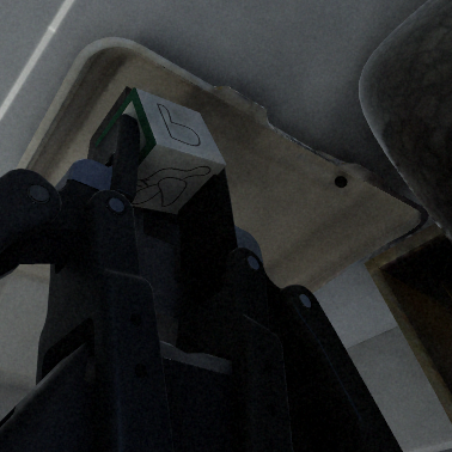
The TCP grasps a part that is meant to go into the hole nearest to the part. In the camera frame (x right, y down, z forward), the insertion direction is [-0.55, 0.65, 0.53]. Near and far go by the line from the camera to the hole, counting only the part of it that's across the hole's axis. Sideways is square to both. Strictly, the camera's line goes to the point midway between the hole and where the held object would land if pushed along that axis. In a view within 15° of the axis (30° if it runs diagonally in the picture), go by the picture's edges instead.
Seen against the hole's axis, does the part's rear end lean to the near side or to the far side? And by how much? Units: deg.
Far side, 1°

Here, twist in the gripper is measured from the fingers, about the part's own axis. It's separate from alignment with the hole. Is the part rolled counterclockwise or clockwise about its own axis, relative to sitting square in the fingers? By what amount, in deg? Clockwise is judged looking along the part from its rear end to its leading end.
Counterclockwise, 16°

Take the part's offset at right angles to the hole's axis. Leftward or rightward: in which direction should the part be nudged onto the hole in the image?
Rightward

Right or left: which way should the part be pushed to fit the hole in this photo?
It should be pushed to the right.

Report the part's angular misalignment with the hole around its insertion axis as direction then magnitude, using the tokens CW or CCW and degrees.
CCW 15

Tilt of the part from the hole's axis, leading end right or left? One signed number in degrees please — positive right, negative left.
1

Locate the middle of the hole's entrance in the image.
(177, 217)

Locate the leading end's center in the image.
(136, 179)

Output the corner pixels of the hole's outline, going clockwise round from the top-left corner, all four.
(142, 175), (205, 204), (214, 261), (142, 233)

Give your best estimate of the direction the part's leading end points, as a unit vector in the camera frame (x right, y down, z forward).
[-0.54, 0.67, 0.52]

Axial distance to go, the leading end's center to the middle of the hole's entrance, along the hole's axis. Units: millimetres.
3 mm

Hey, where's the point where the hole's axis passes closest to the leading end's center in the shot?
(182, 212)

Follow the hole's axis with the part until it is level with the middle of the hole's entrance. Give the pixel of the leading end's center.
(131, 184)
